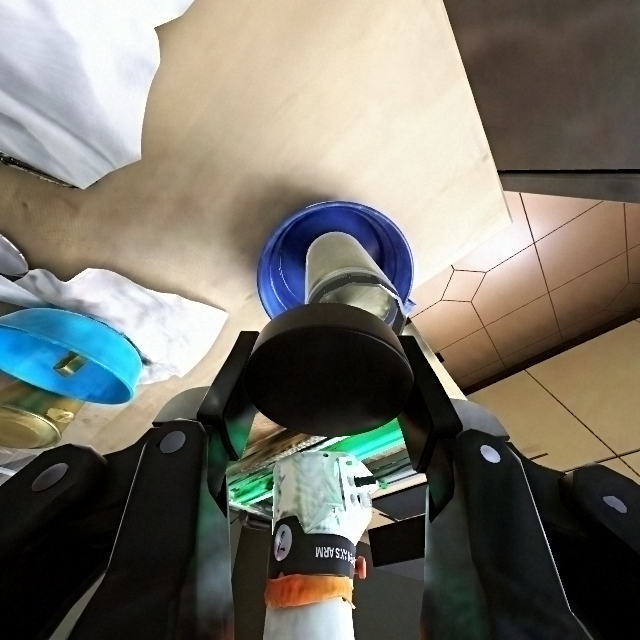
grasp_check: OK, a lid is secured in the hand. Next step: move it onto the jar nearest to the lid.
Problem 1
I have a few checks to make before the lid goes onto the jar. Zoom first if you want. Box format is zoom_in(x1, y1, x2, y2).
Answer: zoom_in(170, 230, 430, 490)
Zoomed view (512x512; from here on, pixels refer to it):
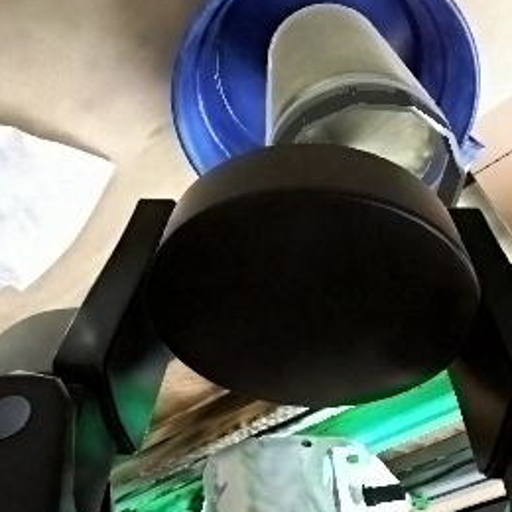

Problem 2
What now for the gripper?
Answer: Tilt the lid's tail end 3 degrees to the right, pivoting on its leading end. Shift the lid 14.1 mm to the right and 5.9 mm away from the viewer. Then slide it straight on.
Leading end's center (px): (310, 264)
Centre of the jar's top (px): (367, 192)
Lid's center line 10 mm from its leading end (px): (310, 307)
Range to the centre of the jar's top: 10.5 cm
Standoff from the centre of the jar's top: 26.3 mm
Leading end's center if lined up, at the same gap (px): (390, 273)
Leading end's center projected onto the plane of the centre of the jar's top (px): (304, 182)
